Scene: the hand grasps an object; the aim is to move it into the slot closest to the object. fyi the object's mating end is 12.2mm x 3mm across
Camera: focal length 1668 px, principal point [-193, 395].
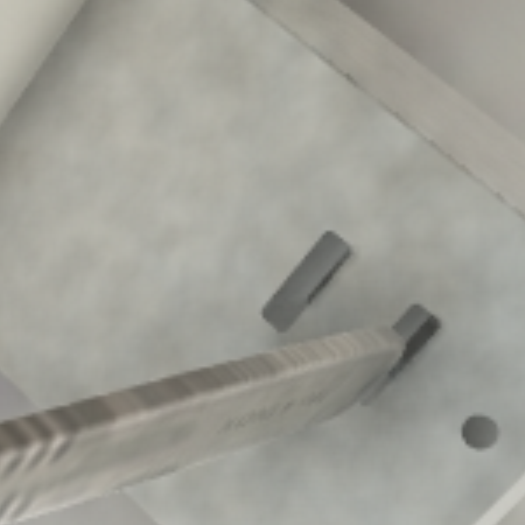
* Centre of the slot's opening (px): [390, 355]
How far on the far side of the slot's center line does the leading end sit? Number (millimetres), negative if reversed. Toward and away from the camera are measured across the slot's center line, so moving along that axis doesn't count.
-0.5
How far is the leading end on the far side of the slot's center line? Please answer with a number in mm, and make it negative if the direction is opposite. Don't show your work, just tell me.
-0.5
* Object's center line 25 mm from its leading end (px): [275, 395]
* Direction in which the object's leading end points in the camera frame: [0.66, -0.13, 0.74]
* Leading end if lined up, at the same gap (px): [370, 363]
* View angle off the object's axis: 23.4 degrees
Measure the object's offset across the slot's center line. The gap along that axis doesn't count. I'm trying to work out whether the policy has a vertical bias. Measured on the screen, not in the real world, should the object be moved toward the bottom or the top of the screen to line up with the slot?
Top
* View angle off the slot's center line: 17.5 degrees
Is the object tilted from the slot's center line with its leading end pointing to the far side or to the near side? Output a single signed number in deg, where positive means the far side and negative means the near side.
-5.3
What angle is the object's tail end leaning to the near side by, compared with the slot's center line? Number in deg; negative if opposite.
-5.3
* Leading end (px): [377, 366]
